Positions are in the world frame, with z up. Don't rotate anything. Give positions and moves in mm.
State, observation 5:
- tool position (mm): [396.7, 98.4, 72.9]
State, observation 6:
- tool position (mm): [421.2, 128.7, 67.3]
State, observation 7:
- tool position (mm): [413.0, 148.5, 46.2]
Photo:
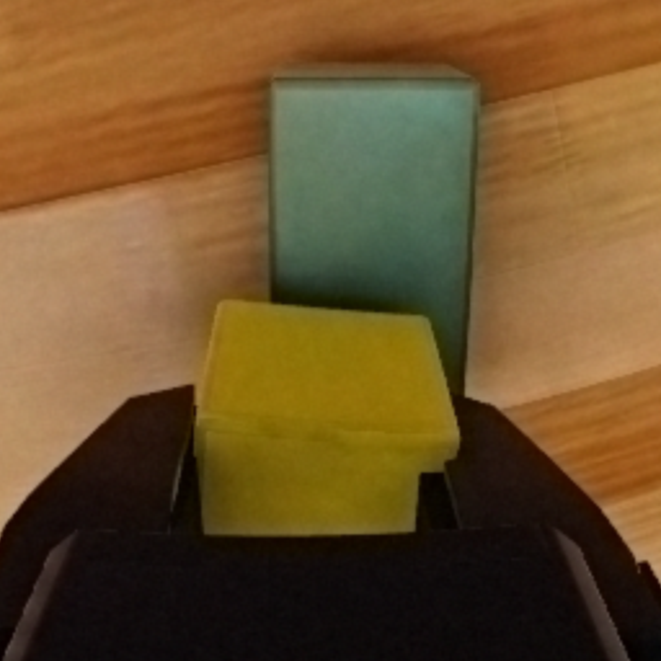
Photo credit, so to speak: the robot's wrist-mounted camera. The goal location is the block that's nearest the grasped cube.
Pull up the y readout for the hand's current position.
148.5 mm
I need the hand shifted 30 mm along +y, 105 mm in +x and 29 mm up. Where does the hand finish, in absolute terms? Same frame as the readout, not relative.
[518.0, 178.5, 75.2]
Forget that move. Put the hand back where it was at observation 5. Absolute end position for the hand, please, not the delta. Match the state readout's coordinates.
[396.7, 98.4, 72.9]
